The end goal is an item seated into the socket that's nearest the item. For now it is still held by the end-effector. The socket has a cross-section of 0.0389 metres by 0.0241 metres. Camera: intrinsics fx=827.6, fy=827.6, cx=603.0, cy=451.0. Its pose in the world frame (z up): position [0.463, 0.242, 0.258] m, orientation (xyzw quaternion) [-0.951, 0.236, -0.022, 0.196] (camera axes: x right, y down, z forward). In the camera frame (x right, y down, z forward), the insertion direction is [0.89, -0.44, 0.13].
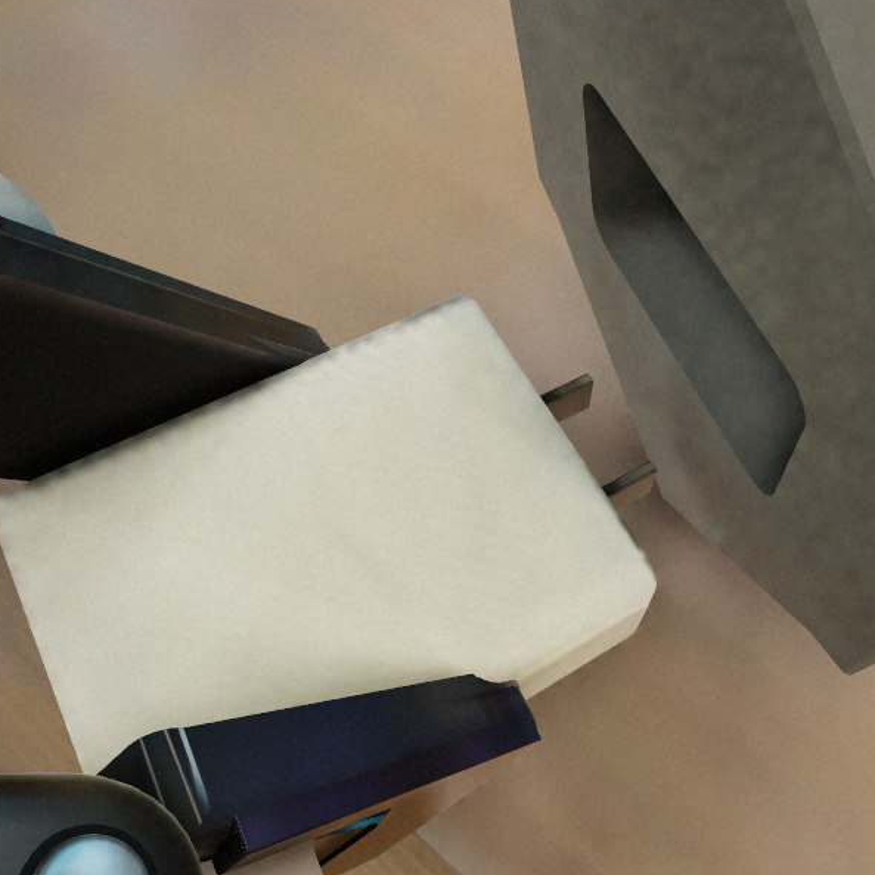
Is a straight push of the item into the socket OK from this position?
Not yet. Tilt the item's tail end 11° away from the viewer, pivoting on its leading end. Shift the item 9.8 mm toward the top of the picture and 14.6 mm toward the viewer. Then guide it straight in.

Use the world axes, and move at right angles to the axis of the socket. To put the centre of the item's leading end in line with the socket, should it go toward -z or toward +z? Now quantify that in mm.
17.4 mm +z

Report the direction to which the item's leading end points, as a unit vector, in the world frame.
[0.98, 0.09, -0.16]

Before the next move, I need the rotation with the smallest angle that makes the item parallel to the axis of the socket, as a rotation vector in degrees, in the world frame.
[0, -9, -5]

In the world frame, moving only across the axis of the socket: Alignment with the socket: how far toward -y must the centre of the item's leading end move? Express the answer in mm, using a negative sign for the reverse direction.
-2.6

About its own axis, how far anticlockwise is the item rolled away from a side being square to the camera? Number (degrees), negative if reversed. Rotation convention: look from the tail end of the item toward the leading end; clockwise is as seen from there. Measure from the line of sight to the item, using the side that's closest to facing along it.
21

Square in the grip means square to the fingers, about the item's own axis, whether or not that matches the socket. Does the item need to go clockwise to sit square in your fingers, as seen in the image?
No

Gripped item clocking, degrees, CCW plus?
-2°

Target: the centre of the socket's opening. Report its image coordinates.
(679, 298)

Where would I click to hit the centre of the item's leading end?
(619, 432)

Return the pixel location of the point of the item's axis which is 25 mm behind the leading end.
(418, 538)

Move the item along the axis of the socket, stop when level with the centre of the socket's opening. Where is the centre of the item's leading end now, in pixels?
(685, 399)
